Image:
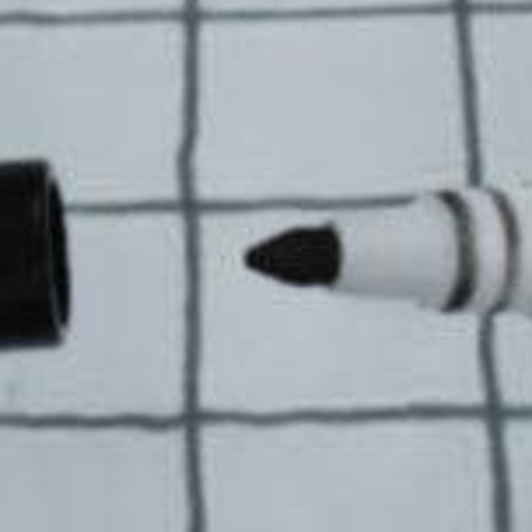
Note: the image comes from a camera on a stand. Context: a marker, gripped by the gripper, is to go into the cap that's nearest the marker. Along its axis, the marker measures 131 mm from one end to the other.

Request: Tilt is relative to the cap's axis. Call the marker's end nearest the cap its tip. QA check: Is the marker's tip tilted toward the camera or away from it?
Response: The tip is tilted 22° toward the camera.
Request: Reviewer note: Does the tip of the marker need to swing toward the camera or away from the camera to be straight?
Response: The tip needs to swing 22° away from the camera.
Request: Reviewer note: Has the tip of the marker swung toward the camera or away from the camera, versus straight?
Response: The tip has swung 22° toward the camera.
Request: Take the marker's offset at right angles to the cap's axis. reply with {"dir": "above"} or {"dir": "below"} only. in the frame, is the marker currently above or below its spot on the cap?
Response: {"dir": "below"}
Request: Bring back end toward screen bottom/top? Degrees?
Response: Toward screen top, 2°
